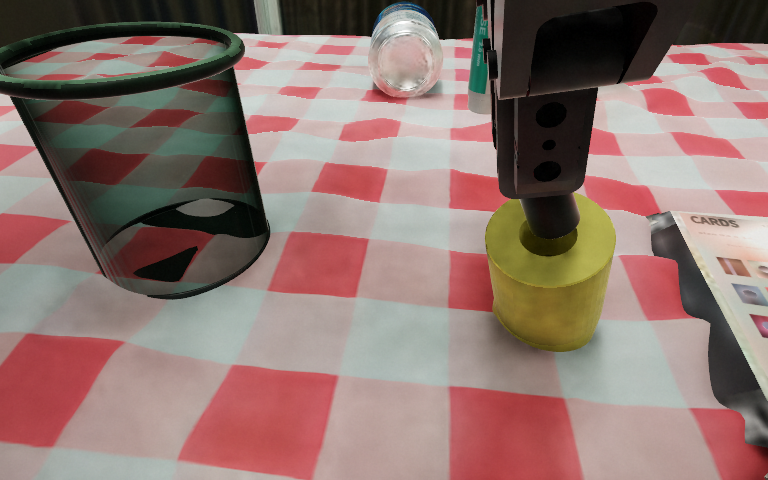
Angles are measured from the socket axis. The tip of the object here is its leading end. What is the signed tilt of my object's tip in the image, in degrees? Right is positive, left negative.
13°
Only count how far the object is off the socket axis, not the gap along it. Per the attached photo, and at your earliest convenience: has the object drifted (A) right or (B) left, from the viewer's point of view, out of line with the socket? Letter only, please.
A
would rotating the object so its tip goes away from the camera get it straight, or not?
yes
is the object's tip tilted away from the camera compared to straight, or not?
no
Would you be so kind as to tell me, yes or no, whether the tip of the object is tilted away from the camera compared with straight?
No
